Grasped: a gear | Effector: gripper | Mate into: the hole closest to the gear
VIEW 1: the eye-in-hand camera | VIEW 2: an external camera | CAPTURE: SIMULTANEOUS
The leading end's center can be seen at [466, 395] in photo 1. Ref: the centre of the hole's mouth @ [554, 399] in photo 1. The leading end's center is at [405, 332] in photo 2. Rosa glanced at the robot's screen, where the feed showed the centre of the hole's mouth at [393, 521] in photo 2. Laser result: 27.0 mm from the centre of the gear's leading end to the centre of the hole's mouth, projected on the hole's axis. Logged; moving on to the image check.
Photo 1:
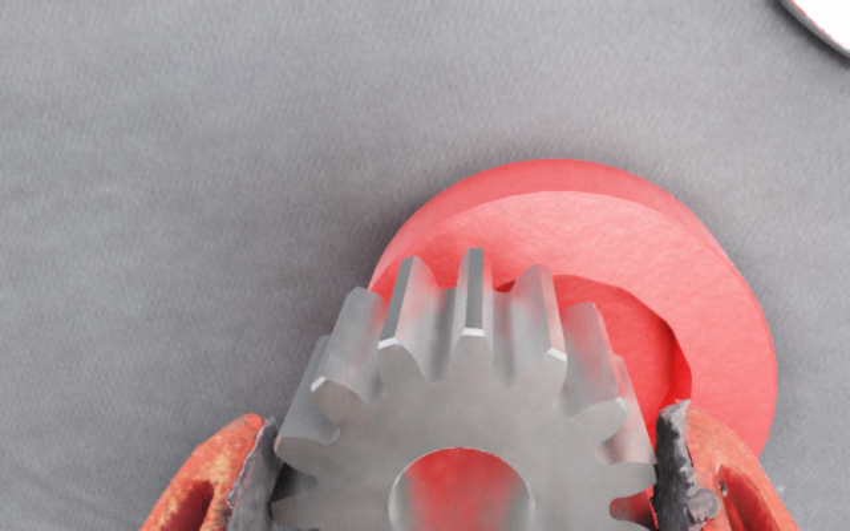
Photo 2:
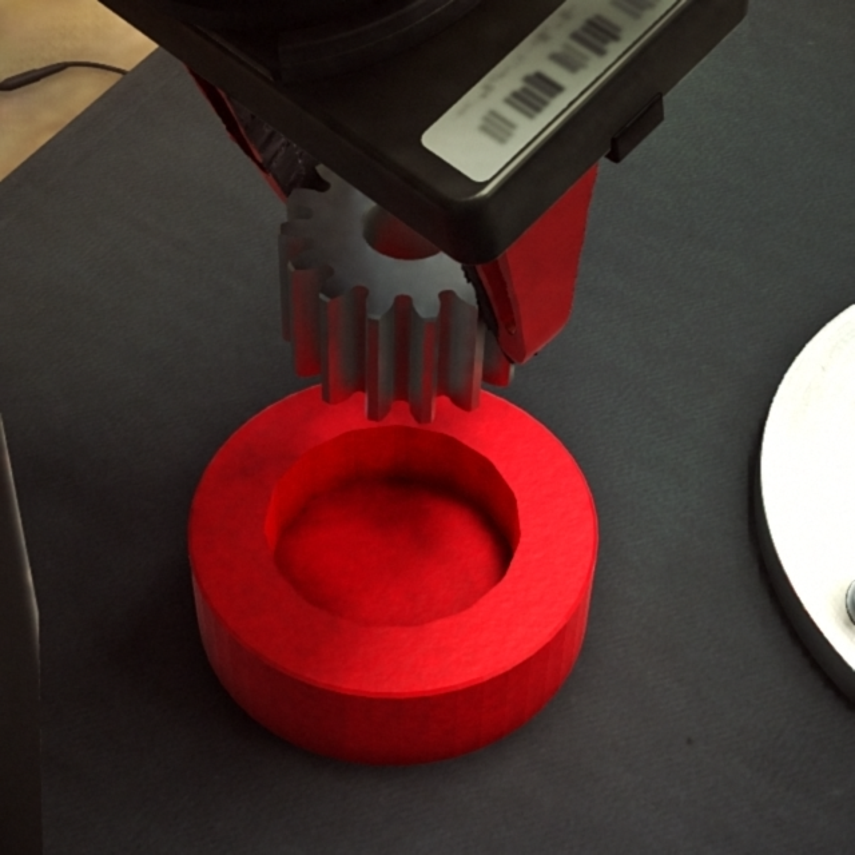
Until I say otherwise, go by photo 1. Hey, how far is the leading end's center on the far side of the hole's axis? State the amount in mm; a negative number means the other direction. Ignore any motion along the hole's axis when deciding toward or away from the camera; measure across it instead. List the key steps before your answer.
Photo 1: leading end at [466, 395], hole at [554, 399]
Photo 2: leading end at [405, 332], hole at [393, 521]
Let g be the gap along the axis, d the offset away from photo 1's camera, and s the offset to the right in photo 1
s ≈ -13.1 mm
In photo 1 it looks -1.6 mm out along the axis: 0.49 g + 0.87 d + 0.08 s = -1.6
In photo 2 it looks 32.7 mm out along the axis: 0.62 g - 0.56 d - 0.56 s = 32.7
Solving: g = 26.7 mm, d = -15.7 mm
Final answer: -15.7
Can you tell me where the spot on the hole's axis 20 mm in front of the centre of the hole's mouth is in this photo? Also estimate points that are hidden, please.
[562, 466]
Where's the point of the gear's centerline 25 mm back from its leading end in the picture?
[461, 508]
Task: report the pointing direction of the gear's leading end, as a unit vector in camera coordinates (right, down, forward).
[0.07, -0.35, 0.94]
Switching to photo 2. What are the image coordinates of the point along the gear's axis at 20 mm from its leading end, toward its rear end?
[407, 249]
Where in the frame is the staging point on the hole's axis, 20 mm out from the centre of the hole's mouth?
[393, 448]
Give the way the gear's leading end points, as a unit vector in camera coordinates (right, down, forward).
[-0.03, 0.65, 0.76]
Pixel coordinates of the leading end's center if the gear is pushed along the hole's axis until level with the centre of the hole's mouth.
[404, 434]
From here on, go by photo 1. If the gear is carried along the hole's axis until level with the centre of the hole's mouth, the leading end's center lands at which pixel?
[473, 315]
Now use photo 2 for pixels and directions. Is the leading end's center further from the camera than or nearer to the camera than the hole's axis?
further
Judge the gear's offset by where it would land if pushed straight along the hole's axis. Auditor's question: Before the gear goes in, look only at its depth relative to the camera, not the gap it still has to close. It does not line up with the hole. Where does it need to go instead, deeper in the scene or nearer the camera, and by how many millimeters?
Nearer the camera, 20.5 mm
